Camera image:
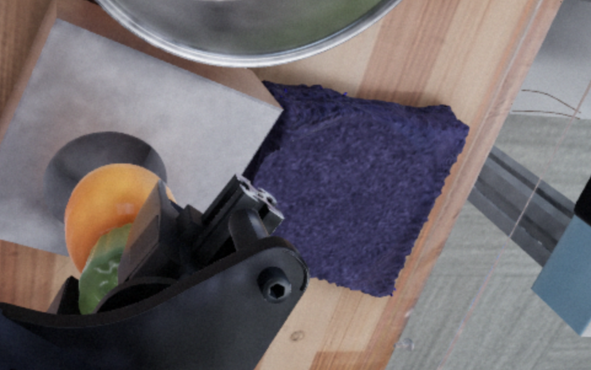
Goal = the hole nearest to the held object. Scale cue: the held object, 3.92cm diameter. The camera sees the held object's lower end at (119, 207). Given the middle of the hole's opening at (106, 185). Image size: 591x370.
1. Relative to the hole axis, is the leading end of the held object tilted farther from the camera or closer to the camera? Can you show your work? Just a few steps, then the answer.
If it were straight, the held object would be seen about 40° from end-on
It's seen about 32° from end-on
Its rear end leans 40 - 32 = 8° closer to the camera, so its leading end points farther from the camera
Final answer: Farther
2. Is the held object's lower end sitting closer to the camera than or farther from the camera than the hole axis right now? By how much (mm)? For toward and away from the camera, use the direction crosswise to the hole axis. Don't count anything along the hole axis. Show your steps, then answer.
Leading end at (119, 207), hole at (106, 185)
Gap along the axis ≈ 1.9 mm
Pushed straight in, it lands at (119, 204)
Its miss has a component of 21.0 px farther from the camera
Scale that way ≈ 2.27 px/mm
Offset = 21.0 / 2.27 = 9.3 mm
Final answer: Farther, 9.3 mm
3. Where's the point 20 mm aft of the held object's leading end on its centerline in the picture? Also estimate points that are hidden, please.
(125, 241)
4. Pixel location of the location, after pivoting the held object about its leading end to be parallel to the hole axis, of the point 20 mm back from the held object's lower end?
(126, 248)
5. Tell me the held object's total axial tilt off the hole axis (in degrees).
8°
